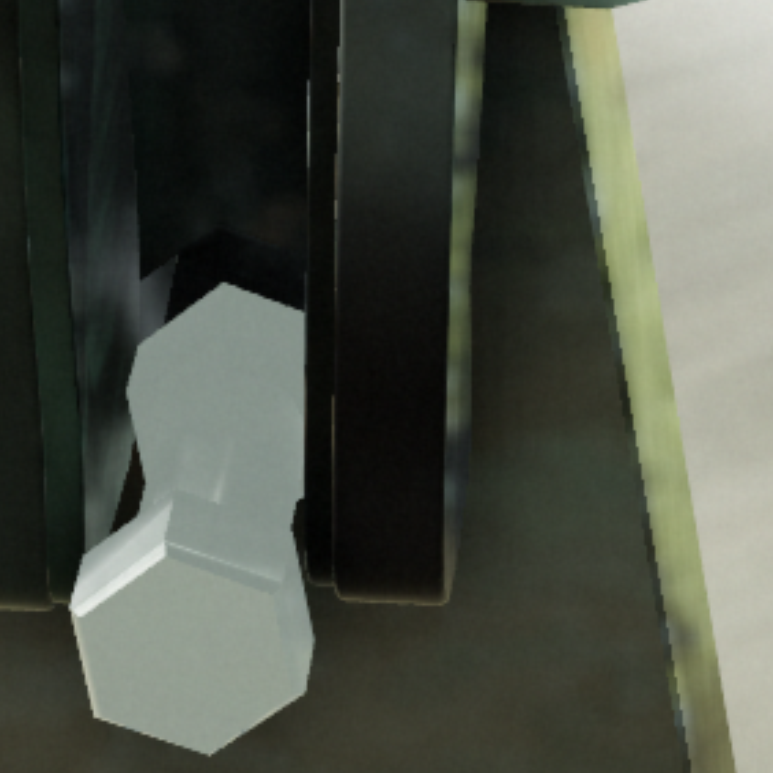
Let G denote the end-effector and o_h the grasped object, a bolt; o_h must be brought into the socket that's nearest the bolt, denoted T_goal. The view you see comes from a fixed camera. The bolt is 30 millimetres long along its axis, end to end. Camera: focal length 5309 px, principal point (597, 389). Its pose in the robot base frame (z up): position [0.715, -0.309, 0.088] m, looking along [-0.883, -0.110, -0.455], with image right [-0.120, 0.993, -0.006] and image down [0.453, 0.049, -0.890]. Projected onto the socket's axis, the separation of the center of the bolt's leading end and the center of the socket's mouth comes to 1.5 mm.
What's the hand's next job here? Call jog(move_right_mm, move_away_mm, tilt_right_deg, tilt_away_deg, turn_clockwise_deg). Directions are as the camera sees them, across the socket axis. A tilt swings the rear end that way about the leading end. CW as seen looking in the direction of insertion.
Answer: jog(-0.7, -1.9, 1, 1, 0)

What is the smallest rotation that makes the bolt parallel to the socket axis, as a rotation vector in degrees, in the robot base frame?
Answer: [0, 1, 1]

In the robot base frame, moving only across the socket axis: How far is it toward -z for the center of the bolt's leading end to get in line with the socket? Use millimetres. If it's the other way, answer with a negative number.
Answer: -2

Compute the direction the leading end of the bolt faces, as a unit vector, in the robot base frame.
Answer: [-1.00, -0.09, -0.02]

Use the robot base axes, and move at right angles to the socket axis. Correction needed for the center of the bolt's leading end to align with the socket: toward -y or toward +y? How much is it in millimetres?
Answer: 0 mm

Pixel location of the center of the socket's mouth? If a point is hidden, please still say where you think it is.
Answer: (240, 333)

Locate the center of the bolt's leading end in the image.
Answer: (245, 379)

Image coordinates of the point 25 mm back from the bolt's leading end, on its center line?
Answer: (196, 607)

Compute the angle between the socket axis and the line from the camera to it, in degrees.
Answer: 26.9°

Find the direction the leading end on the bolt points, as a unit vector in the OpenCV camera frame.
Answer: [0.03, -0.44, 0.90]

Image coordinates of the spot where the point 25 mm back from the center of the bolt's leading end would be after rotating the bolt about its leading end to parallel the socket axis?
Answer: (204, 614)

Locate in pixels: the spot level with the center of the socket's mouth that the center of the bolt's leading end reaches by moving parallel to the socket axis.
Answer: (247, 366)
